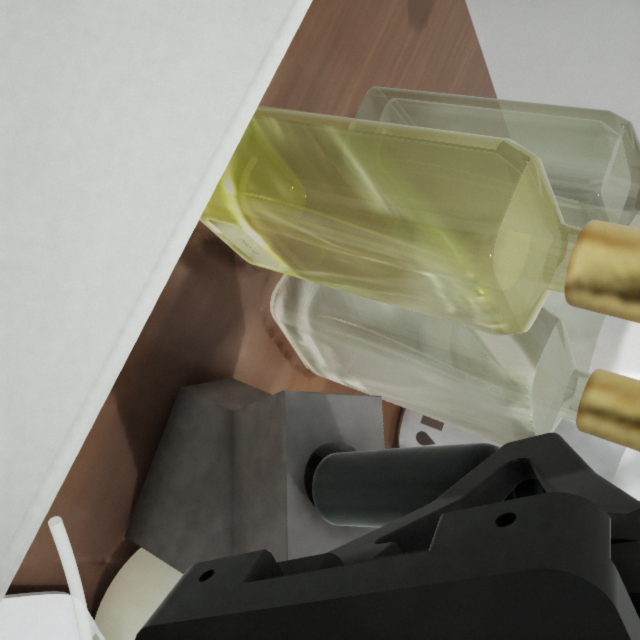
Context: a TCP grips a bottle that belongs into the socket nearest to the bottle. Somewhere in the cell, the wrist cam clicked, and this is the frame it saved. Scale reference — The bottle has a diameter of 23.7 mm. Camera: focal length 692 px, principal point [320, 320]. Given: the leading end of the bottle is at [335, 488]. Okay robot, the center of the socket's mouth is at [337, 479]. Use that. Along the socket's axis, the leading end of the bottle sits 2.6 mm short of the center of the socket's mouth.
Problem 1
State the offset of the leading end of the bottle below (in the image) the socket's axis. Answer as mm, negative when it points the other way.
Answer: 3
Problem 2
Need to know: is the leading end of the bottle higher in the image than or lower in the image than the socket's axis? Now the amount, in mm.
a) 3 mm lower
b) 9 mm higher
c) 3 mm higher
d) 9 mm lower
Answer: a
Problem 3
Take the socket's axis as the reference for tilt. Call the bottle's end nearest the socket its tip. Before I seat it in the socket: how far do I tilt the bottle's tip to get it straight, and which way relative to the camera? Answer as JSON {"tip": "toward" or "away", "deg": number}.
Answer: {"tip": "away", "deg": 13.8}
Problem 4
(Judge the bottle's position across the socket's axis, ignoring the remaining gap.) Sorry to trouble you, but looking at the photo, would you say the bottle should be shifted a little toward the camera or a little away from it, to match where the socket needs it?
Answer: away
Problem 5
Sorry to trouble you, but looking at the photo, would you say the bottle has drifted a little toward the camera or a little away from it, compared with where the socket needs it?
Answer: toward
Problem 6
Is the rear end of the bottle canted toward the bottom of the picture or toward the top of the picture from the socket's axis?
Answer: down
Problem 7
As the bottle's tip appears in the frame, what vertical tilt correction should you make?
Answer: Tip tilted down
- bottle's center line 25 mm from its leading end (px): [390, 488]
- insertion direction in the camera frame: [-0.45, 0.26, 0.85]
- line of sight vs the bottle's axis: 42.2°
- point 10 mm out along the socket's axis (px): [351, 477]
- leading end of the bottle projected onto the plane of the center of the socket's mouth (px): [332, 489]
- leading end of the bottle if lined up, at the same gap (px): [341, 478]
